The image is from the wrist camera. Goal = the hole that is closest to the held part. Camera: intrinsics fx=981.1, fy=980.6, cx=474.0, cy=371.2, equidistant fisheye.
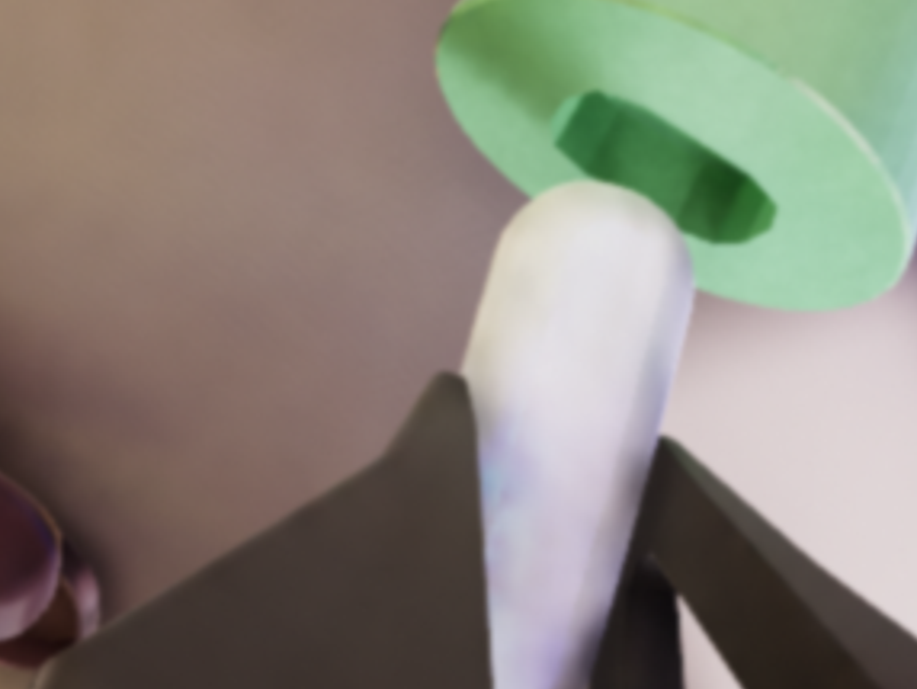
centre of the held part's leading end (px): x=615, y=193
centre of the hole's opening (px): x=660, y=173
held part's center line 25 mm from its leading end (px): x=560, y=399
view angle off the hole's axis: 64 deg
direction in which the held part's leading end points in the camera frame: [0.27, -0.96, 0.10]
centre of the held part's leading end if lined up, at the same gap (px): x=643, y=205
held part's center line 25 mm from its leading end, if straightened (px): x=516, y=377
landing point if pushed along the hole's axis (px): x=632, y=161

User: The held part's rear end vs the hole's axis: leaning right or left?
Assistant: right

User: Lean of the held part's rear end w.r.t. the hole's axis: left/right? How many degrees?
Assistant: 13 deg right

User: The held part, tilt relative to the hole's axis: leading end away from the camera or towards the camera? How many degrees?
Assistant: 6 deg towards

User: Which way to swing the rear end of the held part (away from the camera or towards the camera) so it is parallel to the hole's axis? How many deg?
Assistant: 6 deg towards
